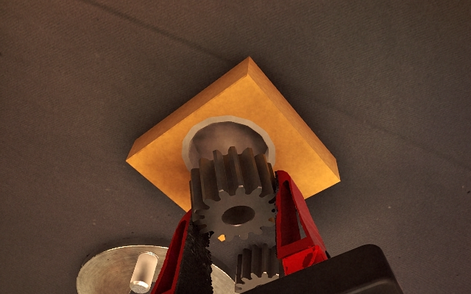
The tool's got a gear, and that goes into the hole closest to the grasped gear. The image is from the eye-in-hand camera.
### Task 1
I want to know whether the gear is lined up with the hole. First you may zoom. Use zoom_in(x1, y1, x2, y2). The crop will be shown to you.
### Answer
zoom_in(170, 80, 330, 240)
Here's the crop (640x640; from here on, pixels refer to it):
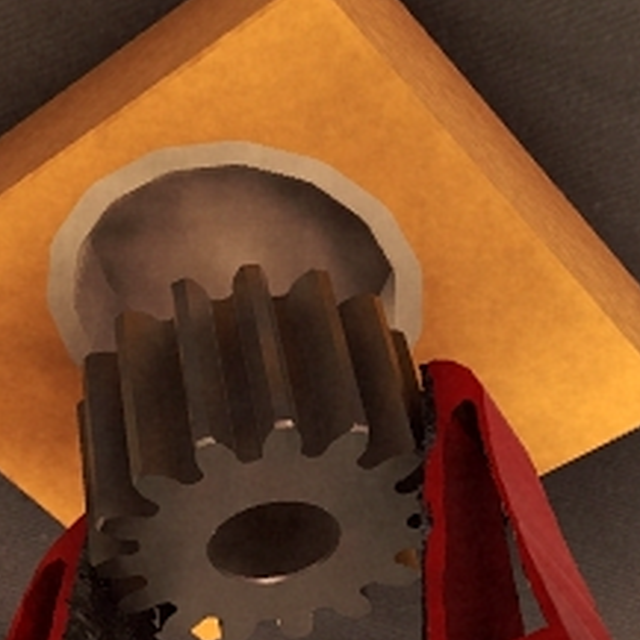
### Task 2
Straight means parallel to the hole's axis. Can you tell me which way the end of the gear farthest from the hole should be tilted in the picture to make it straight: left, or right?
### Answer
Left
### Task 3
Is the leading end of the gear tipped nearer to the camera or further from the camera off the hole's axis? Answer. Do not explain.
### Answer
nearer
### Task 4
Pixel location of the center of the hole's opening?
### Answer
(234, 301)
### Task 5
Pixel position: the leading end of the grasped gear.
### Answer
(243, 382)
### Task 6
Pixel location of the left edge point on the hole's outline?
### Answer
(71, 280)
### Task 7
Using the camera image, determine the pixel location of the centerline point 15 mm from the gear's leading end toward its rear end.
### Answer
(261, 474)
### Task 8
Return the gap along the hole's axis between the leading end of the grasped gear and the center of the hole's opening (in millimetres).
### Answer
16.7 mm
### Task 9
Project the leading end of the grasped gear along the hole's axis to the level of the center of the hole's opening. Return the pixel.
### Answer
(253, 302)
